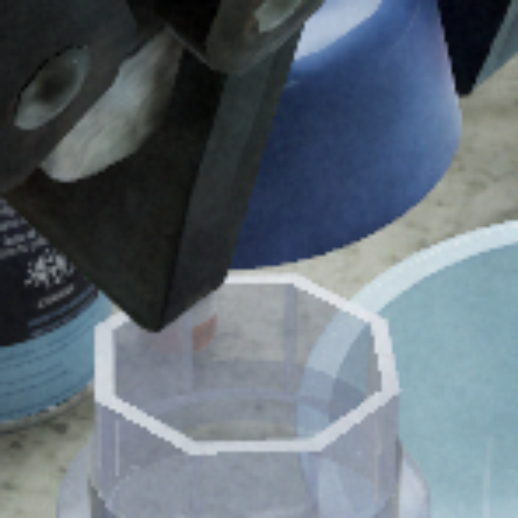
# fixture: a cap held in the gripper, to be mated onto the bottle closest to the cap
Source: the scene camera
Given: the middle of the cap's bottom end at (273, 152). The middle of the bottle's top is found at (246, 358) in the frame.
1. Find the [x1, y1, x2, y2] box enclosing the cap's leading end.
[86, 46, 461, 273]
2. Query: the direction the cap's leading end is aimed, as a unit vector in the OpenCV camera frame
[0.13, 0.70, 0.70]
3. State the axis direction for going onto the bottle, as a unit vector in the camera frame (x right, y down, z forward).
[-0.08, 0.76, 0.64]
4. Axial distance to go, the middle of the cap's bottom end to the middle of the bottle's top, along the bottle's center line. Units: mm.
13.5 mm
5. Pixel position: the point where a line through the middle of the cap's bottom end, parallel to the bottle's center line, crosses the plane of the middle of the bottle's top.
(271, 286)
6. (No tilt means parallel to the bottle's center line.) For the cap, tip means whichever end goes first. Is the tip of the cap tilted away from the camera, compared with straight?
Yes
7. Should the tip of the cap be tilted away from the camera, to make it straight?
No
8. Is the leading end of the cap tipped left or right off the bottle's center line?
right
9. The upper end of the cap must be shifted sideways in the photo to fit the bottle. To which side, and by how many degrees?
Right, 12.9°
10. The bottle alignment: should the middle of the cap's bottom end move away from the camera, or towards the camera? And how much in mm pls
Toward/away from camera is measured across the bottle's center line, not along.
10.8 mm towards
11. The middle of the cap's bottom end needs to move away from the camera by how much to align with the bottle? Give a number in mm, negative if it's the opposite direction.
-10.8
